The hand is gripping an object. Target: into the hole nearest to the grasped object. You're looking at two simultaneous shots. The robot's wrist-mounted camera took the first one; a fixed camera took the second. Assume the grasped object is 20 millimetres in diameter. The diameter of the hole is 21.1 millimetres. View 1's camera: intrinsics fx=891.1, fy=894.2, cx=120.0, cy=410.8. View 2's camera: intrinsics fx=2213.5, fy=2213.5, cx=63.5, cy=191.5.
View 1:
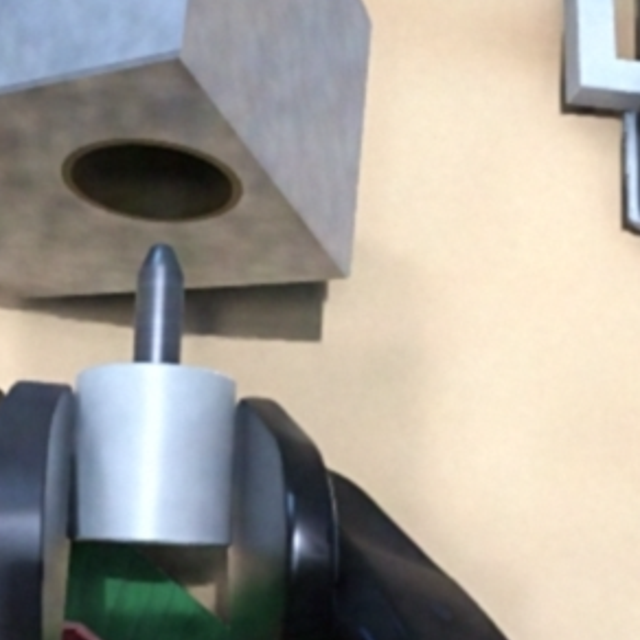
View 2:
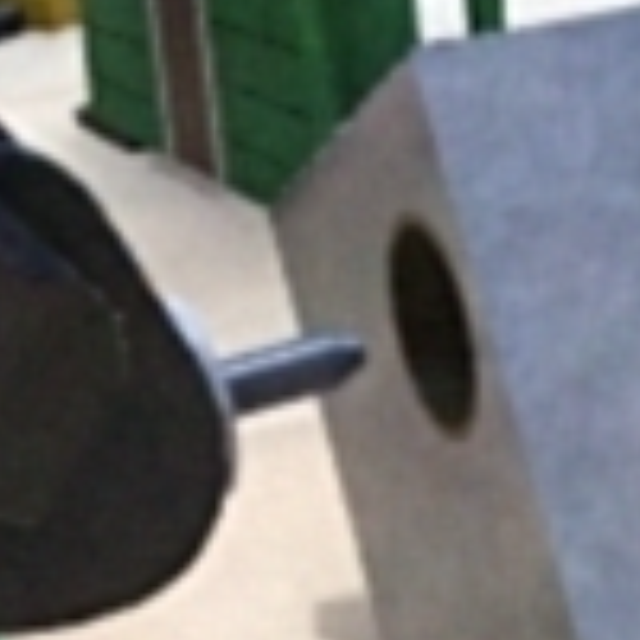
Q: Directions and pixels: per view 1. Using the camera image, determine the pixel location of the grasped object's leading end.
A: (161, 246)

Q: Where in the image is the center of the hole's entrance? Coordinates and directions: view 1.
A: (151, 184)

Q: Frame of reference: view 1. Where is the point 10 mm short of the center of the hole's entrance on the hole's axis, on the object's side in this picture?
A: (141, 257)

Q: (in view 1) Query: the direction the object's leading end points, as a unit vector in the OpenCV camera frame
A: [0.05, -0.99, 0.16]

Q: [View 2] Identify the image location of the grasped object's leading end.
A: (362, 351)

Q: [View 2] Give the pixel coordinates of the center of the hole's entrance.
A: (430, 327)

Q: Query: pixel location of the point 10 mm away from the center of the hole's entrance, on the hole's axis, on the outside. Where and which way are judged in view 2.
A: (336, 347)

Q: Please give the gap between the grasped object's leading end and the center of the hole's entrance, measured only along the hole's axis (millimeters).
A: 8 mm

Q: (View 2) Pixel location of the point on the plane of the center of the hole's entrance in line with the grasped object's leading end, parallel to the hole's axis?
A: (440, 334)

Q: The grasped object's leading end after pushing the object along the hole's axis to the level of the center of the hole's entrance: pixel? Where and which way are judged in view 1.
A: (169, 186)

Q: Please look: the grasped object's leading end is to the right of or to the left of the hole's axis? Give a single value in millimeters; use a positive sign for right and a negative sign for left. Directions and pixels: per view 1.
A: 2

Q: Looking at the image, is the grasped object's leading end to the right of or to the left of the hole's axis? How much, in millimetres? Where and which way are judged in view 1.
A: right, 2 mm

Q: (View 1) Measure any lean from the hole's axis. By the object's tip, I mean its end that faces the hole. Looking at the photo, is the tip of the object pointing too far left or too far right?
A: It's pointing too far left.

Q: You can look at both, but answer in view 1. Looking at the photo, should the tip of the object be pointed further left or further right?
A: It should be pointed further right.

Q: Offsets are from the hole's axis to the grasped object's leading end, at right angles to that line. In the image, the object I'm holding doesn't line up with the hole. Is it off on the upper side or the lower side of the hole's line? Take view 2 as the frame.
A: lower

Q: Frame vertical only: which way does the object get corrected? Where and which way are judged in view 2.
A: Toward the top

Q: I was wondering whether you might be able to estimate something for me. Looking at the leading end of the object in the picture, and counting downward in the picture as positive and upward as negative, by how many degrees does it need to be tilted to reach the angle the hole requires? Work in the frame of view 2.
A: +3°
